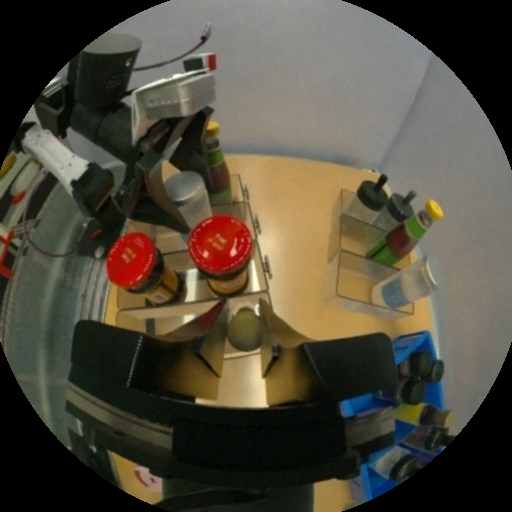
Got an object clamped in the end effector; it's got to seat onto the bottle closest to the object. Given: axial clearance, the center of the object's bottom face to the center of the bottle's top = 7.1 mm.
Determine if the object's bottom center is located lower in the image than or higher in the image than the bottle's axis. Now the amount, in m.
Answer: lower, 0.0130 m
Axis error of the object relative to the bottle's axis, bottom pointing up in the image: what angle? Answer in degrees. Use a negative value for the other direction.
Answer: 14
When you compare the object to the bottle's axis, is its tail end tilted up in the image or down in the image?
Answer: down
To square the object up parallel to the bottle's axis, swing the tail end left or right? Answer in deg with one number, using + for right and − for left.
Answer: 2
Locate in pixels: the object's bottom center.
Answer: [247, 328]
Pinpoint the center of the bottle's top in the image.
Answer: [245, 313]
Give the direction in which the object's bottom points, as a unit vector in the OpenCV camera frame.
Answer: [-0.02, 0.21, 0.98]
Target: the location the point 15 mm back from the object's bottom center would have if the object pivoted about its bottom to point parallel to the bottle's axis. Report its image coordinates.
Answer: [247, 327]
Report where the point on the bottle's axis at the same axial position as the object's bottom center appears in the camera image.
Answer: [245, 312]
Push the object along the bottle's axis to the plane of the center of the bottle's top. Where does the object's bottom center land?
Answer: [246, 329]
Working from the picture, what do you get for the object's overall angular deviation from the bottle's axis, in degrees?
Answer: 14°
